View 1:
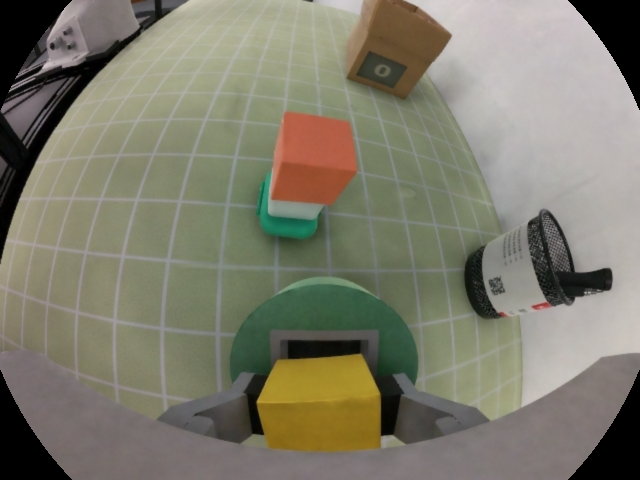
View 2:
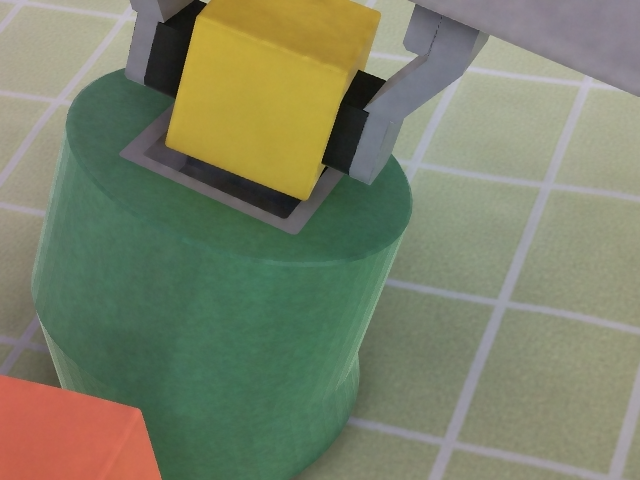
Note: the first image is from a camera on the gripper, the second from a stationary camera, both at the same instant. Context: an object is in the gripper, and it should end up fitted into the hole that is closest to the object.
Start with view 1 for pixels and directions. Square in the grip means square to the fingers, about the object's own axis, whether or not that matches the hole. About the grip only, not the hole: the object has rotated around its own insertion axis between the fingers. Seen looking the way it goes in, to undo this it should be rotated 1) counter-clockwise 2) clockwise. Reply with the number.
2

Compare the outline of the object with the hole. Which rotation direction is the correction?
Clockwise

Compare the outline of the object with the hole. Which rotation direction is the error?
Counterclockwise

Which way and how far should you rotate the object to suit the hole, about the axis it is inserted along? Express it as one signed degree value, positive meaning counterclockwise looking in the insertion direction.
-5°

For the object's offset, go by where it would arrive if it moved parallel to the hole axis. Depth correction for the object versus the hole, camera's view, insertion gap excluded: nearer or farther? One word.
nearer

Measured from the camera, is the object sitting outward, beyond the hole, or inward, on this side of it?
Outward

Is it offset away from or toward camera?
Away
